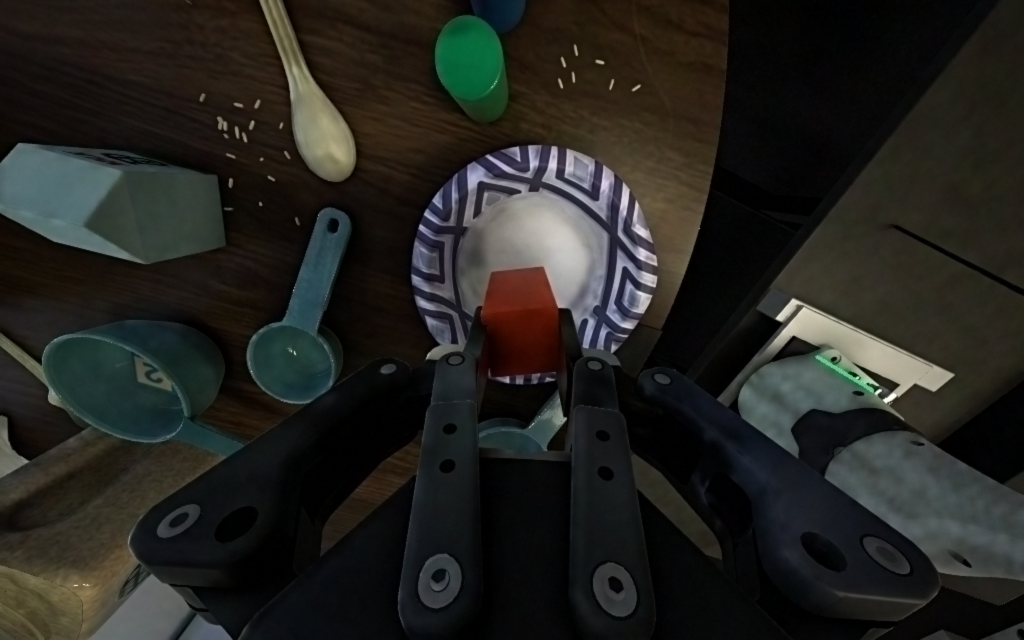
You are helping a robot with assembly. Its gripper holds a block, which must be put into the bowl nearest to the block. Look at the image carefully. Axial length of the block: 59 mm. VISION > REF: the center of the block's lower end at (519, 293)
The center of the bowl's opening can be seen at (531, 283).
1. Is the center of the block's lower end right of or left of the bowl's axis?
left

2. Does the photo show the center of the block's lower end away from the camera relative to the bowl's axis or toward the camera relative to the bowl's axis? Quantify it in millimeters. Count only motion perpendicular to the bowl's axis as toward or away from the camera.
toward, 0.4 mm

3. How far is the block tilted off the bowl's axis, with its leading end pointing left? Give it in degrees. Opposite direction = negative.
1

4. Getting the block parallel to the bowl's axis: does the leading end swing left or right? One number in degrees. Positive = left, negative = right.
-1

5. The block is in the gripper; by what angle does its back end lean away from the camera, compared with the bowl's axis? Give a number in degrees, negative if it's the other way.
0

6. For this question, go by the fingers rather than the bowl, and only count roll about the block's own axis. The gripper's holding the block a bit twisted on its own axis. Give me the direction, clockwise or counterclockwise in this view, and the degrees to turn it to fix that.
Clockwise, 8°

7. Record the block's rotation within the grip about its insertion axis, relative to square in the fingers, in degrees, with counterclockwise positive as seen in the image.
+8°

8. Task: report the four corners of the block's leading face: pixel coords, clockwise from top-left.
(490, 271), (544, 265), (547, 315), (497, 320)

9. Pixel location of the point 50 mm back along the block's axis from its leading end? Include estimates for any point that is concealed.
(522, 333)

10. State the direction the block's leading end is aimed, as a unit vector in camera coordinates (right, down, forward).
[0.00, -0.41, 0.91]

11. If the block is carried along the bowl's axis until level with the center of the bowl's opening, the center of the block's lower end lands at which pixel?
(520, 283)
